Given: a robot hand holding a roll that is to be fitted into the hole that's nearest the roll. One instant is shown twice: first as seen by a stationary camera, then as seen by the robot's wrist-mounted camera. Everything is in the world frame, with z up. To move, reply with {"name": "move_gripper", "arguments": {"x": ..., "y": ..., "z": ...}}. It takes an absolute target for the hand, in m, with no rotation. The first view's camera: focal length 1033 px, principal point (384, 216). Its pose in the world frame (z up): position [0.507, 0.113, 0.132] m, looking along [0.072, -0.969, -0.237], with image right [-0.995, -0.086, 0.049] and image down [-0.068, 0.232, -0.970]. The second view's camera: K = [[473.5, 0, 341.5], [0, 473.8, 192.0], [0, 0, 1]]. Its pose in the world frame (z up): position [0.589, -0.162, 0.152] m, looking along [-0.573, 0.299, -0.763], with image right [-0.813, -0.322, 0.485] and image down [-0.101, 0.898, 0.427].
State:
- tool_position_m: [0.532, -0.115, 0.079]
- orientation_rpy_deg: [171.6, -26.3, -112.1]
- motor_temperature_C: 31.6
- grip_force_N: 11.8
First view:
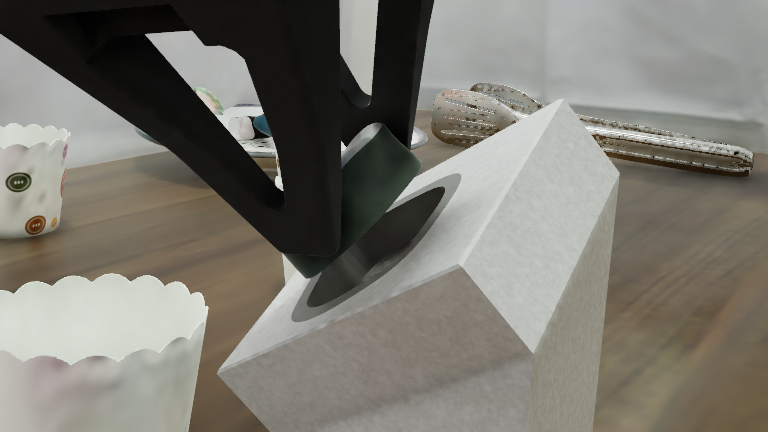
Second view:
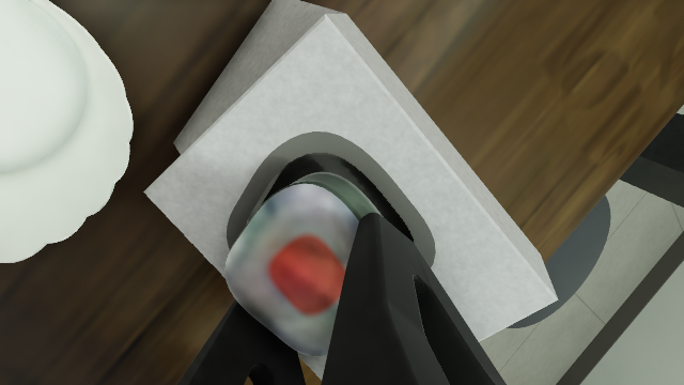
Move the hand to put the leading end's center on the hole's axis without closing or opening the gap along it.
{"name": "move_gripper", "arguments": {"x": 0.534, "y": -0.115, "z": 0.078}}

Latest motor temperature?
31.6 C
